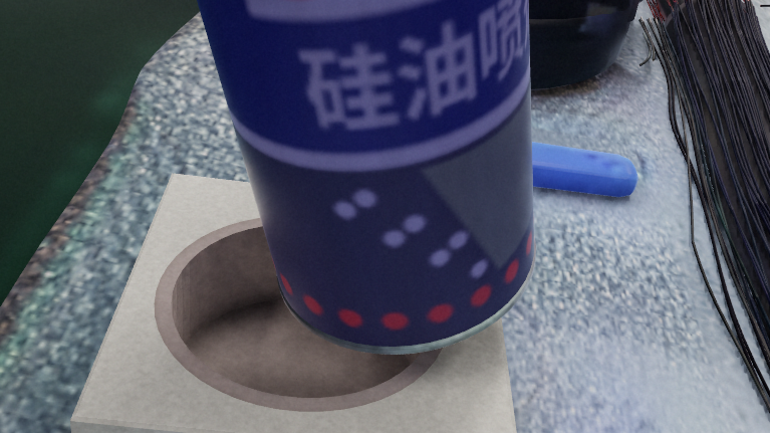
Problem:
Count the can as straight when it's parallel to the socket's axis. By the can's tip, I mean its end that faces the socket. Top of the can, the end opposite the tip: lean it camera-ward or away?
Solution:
Away
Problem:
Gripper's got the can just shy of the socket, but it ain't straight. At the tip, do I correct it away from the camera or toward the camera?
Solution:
Toward
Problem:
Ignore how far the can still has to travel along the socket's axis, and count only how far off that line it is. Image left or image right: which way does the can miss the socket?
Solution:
Image right
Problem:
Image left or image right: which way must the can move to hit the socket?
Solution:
Image left
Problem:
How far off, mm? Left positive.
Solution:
-24 mm
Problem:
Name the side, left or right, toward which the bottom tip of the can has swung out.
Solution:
right
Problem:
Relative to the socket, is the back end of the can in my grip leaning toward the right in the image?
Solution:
No
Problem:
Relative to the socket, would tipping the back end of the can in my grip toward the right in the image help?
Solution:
Yes
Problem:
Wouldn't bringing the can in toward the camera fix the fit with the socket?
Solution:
Yes
